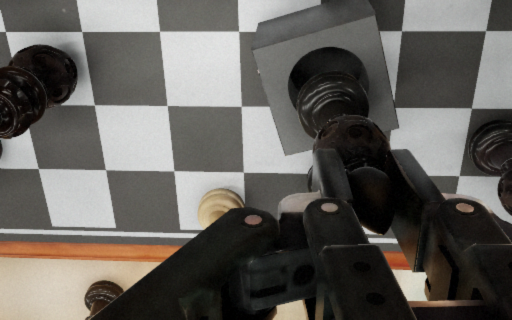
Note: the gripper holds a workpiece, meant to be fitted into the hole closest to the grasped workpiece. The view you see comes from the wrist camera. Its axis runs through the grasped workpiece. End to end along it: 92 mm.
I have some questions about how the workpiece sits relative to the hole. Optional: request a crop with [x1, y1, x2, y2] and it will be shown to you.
[200, 0, 480, 280]
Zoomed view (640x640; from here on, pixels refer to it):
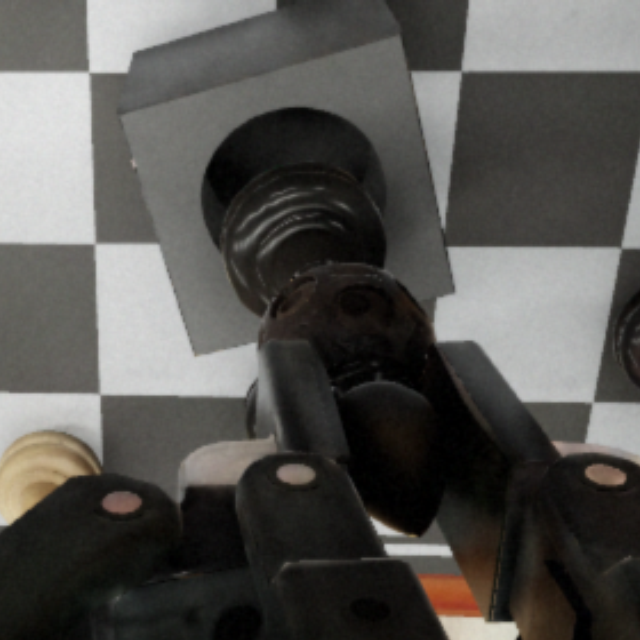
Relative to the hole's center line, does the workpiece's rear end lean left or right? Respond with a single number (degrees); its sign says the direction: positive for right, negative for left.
5
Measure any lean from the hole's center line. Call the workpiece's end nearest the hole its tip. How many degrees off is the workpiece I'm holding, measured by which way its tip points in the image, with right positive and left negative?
-5°
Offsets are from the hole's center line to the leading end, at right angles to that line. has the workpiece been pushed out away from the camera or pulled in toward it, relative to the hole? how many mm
pushed out away from the camera, 6.5 mm
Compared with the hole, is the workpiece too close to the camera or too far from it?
Too far
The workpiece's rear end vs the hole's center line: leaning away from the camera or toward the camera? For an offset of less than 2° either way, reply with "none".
Away
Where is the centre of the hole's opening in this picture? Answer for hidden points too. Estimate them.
(293, 199)
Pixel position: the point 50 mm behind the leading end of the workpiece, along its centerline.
(347, 367)
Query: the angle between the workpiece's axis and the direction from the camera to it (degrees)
25°
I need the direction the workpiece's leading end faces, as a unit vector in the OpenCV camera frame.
[-0.03, -0.49, 0.87]
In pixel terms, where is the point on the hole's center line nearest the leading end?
(294, 201)
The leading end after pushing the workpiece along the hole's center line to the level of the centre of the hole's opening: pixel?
(296, 232)
